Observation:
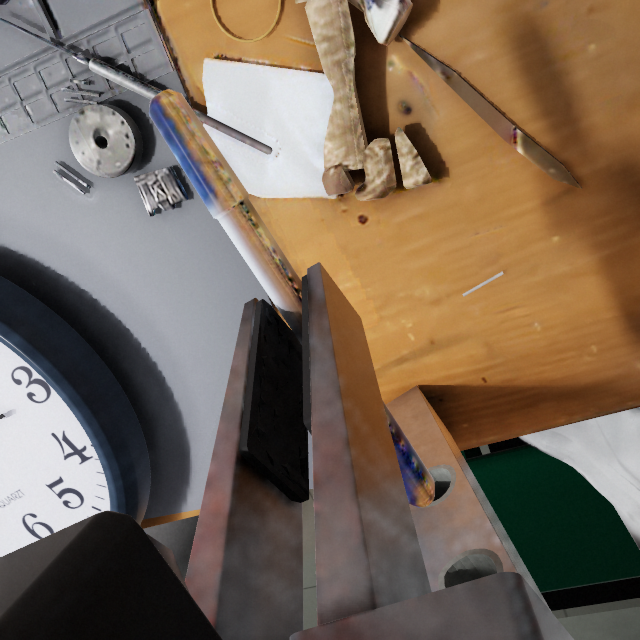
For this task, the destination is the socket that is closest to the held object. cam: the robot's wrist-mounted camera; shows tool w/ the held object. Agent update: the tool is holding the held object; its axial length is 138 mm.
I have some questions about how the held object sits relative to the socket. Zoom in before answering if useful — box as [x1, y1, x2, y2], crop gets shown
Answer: [330, 420, 550, 640]
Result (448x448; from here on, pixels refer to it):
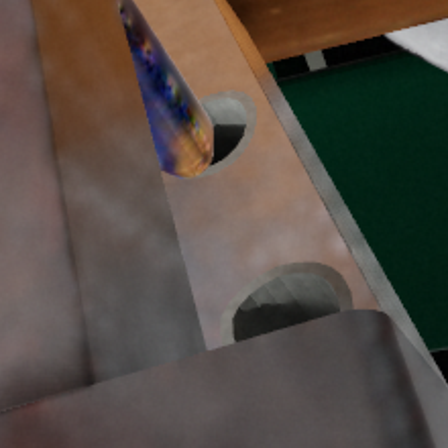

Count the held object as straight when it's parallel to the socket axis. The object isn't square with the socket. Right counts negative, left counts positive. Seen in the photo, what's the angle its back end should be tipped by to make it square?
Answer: 3°

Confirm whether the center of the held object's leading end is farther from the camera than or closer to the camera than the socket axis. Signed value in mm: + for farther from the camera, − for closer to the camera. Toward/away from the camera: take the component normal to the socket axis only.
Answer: 12

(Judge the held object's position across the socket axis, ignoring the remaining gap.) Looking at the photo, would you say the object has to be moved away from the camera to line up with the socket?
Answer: No
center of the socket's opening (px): (285, 321)
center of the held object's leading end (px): (190, 159)
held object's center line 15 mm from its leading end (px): (145, 91)
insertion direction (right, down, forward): [0.57, 0.78, 0.27]
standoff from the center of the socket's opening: 24 mm
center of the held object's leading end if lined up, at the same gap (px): (205, 216)
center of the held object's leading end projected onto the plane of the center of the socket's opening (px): (265, 258)
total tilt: 3°
